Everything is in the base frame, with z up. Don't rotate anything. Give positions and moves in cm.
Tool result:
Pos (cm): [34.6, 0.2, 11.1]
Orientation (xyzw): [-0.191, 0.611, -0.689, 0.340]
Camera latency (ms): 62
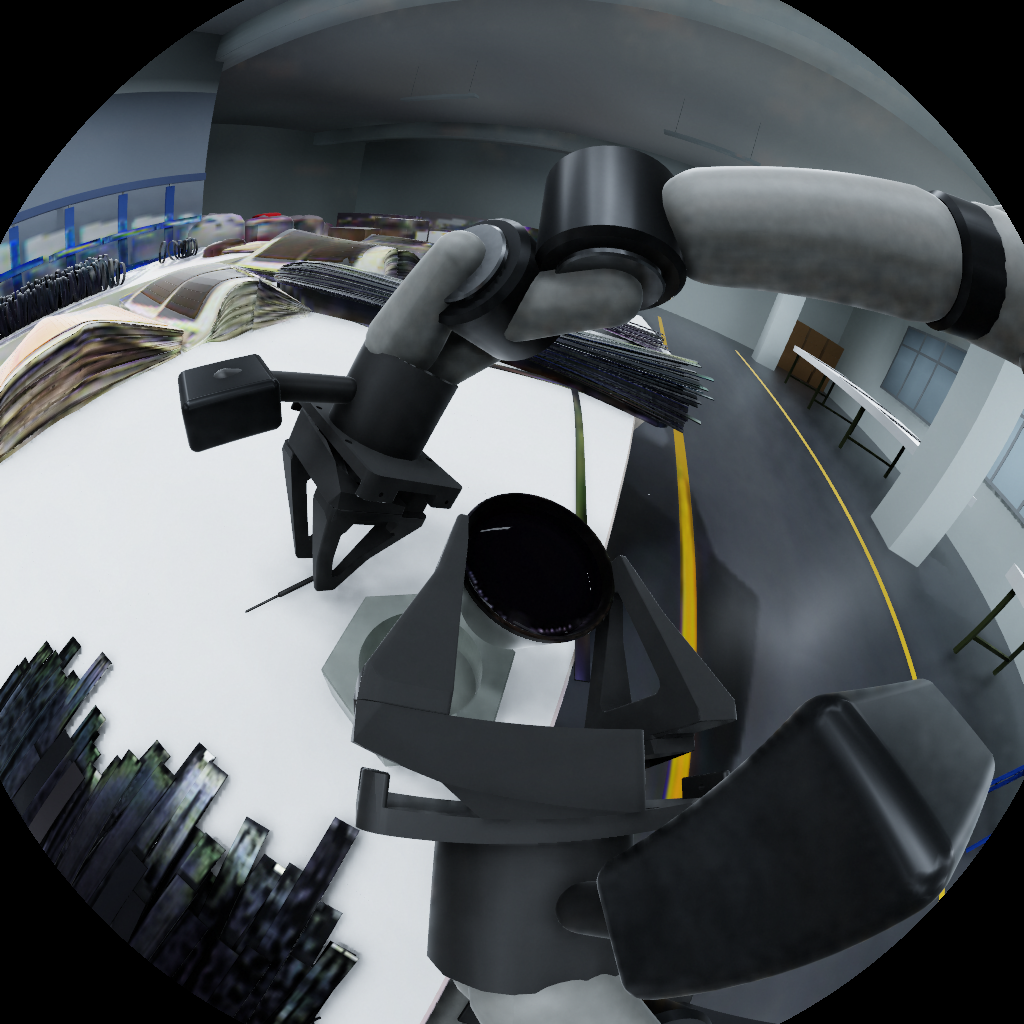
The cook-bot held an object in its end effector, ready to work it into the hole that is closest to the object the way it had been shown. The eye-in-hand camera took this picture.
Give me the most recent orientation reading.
[-0.191, 0.611, -0.689, 0.340]
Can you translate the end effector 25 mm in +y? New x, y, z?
[34.6, 2.7, 11.1]
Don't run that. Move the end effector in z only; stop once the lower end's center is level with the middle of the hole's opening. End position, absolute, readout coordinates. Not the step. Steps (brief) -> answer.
Now at [34.6, 0.2, 11.1]
Move by [0.0, 0.0, -3.7]
x: 34.6 + 0.0 = 34.6
y: 0.2 + 0.0 = 0.2
z: 11.1 - 3.7 = 7.4
=> [34.6, 0.2, 7.4]
